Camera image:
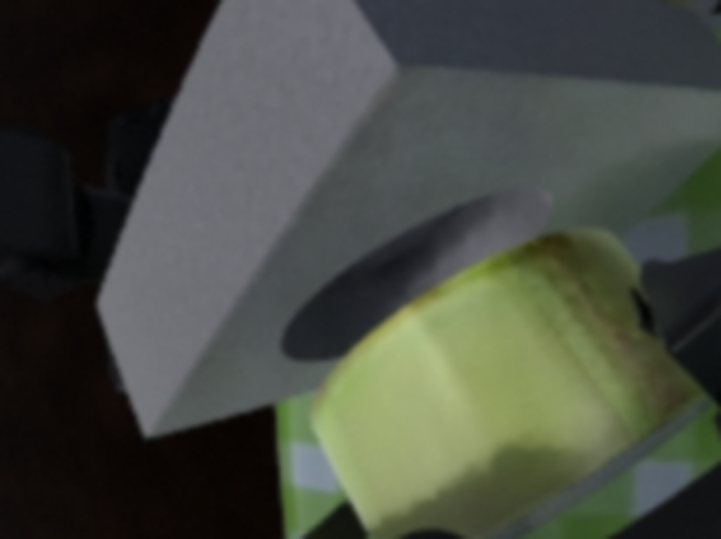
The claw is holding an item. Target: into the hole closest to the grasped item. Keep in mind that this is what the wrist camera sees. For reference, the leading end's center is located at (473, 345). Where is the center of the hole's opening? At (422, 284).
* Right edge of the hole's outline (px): (552, 205)
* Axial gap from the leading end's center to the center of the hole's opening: 0.0261 m
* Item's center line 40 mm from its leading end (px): (566, 487)

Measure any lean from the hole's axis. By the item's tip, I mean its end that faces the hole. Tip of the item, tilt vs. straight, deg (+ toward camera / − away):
-8.4°

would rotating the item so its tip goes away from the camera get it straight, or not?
no
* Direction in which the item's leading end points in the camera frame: [-0.49, -0.66, 0.57]

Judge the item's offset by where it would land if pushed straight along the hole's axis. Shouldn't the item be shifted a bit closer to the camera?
No

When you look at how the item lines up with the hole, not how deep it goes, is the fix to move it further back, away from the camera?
Yes
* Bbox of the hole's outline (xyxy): [280, 188, 552, 361]
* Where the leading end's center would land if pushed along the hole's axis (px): (419, 256)
